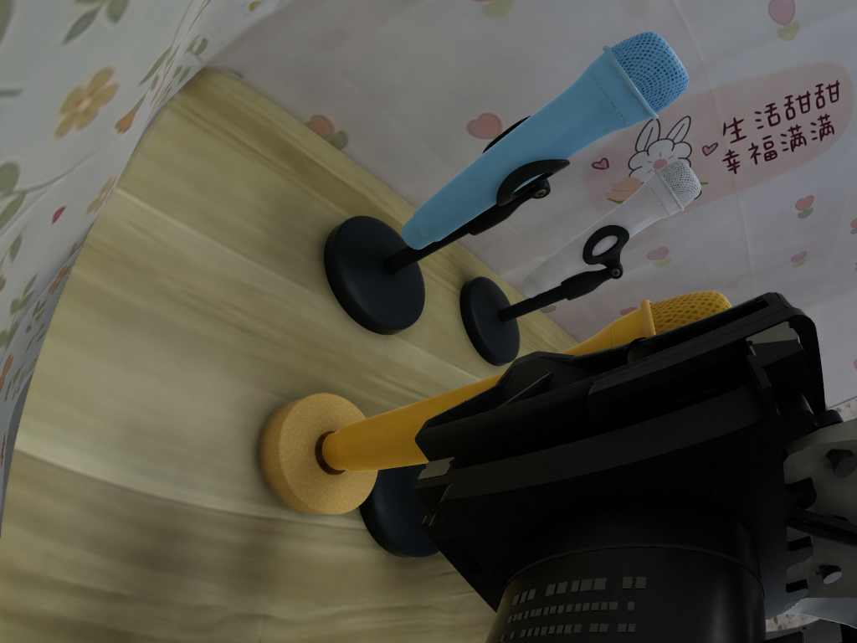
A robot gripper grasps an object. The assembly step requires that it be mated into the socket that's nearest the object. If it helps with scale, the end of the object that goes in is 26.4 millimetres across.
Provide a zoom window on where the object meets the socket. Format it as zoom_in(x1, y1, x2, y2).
zoom_in(250, 360, 430, 540)
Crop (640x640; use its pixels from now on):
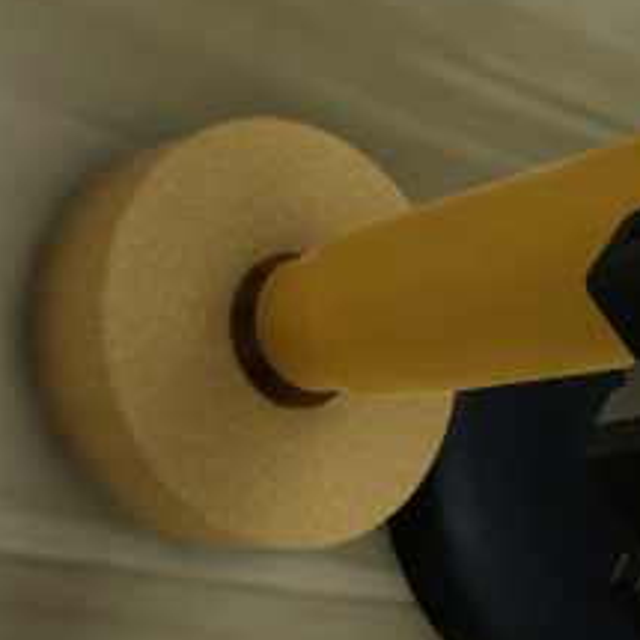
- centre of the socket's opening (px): (295, 330)
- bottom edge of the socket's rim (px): (311, 408)
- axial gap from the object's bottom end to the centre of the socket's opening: 2 mm
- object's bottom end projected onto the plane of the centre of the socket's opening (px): (302, 326)
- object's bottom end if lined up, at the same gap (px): (302, 329)
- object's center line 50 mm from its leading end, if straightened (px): (499, 289)

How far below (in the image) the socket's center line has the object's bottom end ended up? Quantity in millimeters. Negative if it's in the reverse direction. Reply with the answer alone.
-1

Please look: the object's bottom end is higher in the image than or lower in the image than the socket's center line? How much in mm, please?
higher, 1 mm
